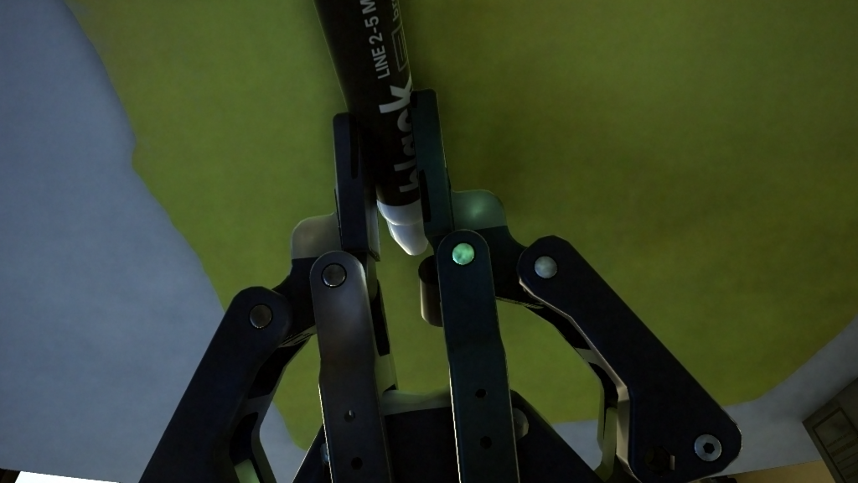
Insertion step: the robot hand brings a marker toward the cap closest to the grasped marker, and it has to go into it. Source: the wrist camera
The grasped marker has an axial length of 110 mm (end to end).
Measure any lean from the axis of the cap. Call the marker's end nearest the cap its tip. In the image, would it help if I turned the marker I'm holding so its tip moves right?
No

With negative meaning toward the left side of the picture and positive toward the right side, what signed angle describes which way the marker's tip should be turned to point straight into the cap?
-2°
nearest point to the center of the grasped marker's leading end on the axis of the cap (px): (435, 248)
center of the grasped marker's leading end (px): (415, 246)
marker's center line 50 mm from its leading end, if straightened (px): (393, 122)

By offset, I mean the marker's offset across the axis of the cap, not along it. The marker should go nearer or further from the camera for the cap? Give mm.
Nearer, 2.3 mm.

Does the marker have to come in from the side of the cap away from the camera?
Yes

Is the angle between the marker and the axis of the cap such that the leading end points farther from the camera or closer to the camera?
farther

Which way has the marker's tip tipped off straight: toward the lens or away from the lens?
Away from the lens, by 3°.
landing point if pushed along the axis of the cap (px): (419, 267)
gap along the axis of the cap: 11.5 mm
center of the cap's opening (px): (438, 269)

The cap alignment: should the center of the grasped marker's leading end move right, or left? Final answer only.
right
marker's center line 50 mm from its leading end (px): (387, 127)
